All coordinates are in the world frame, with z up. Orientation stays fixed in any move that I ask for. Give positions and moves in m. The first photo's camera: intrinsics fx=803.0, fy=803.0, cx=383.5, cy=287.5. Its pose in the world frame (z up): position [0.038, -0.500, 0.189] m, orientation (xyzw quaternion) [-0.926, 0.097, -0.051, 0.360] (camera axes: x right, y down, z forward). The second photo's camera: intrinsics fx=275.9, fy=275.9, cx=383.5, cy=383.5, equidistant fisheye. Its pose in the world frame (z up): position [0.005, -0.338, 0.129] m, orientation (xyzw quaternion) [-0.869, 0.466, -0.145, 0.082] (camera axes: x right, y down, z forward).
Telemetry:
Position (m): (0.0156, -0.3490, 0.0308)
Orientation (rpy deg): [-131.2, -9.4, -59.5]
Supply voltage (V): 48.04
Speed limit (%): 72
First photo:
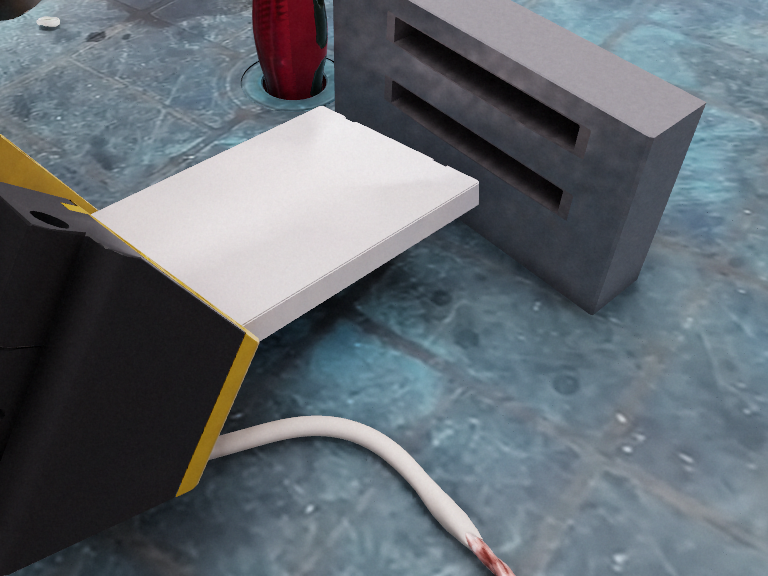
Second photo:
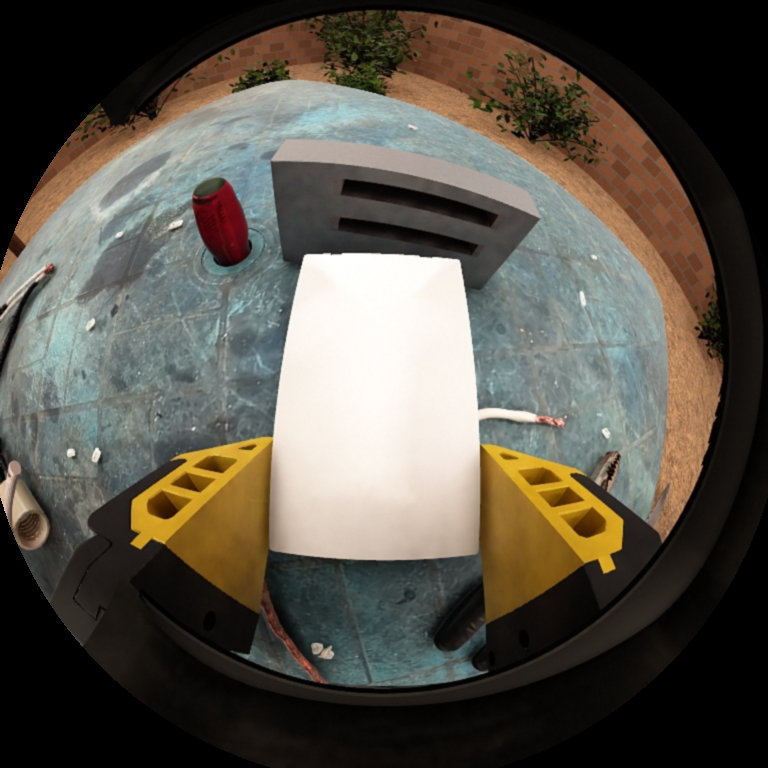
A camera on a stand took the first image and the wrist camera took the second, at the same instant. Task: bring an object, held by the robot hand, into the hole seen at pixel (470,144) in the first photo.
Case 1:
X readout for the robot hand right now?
0.0156
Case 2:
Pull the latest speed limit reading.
72%
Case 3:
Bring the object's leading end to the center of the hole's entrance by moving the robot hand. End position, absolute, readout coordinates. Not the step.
(0.0391, -0.3510, 0.0313)
